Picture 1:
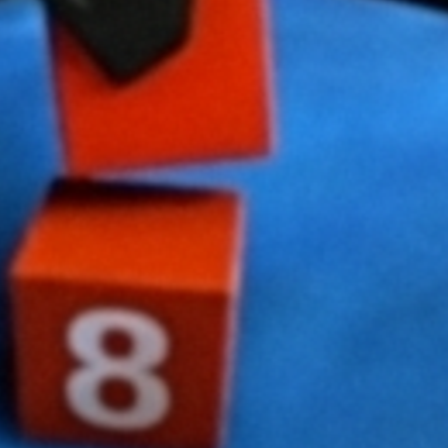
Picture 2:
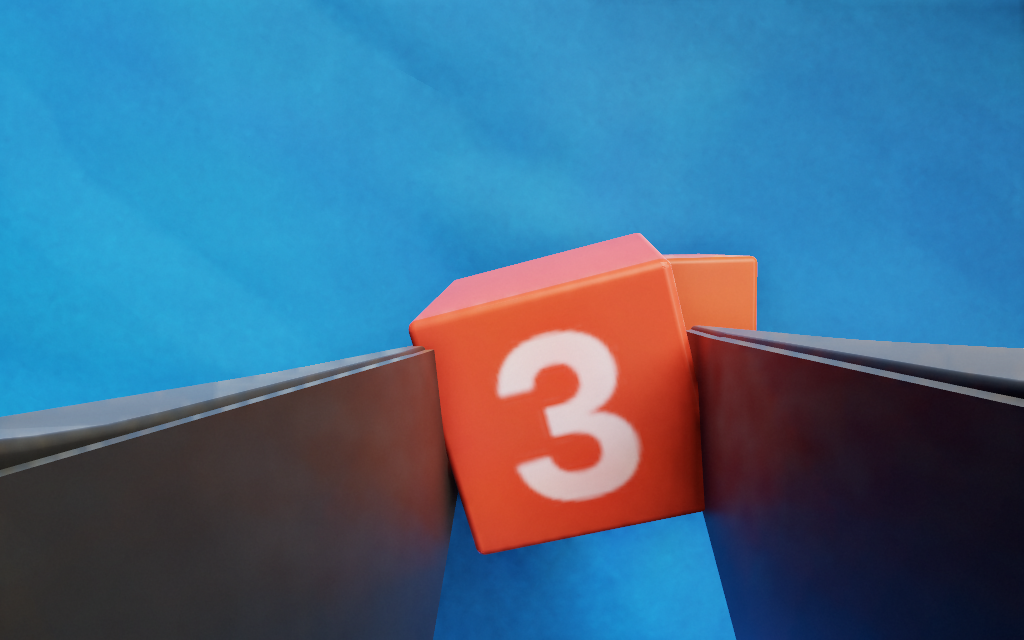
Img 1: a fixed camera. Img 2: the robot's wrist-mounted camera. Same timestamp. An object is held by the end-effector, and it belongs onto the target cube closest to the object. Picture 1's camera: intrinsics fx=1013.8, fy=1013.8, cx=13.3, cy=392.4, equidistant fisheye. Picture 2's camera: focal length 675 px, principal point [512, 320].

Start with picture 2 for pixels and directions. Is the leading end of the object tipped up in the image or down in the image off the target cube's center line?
up
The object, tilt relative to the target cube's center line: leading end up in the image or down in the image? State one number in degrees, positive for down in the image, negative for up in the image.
-7
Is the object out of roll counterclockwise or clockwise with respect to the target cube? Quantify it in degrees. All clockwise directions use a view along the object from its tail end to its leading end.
14 degrees counterclockwise
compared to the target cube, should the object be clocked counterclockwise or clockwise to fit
clockwise
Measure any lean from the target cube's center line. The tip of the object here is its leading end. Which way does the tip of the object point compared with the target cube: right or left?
Right
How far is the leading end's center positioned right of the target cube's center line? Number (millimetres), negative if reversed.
-17.1
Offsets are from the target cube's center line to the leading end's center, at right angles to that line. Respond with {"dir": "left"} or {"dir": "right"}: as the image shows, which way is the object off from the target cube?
{"dir": "left"}
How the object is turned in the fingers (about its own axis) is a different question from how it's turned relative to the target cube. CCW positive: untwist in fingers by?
-11°
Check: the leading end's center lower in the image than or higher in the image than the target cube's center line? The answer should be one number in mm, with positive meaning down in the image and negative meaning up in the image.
-1.1
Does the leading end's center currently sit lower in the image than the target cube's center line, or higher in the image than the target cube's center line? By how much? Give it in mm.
1.1 mm higher
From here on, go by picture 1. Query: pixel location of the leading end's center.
[158, 142]
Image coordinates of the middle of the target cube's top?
[133, 224]
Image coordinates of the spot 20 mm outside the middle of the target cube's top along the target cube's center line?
[133, 92]
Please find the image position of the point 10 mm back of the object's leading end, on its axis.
[152, 79]
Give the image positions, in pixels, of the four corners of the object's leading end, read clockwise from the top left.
[59, 129], [235, 110], [275, 159], [65, 182]
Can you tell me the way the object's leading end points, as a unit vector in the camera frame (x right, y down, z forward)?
[0.14, 0.86, 0.48]
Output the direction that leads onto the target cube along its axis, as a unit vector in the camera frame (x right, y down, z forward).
[0.06, 0.79, 0.61]
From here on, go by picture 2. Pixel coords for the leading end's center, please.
[568, 348]
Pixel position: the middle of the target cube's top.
[668, 349]
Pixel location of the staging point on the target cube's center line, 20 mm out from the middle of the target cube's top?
[708, 372]
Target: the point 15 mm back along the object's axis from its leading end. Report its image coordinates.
[568, 378]
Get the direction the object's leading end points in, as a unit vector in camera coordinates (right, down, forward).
[0.09, -0.22, 0.97]
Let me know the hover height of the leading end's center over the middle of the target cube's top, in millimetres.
5.5
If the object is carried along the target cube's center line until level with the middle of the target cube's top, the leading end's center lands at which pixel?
[564, 343]
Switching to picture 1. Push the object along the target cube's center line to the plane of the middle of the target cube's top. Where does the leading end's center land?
[158, 174]
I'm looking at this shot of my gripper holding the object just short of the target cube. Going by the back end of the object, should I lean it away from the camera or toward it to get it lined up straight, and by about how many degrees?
Toward the camera, 8°
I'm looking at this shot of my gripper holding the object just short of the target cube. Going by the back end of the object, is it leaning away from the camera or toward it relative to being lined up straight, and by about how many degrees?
Away from the camera, 8°
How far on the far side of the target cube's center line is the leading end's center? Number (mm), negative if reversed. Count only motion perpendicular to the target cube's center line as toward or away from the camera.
16.8
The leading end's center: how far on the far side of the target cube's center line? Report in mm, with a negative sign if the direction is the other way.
16.8
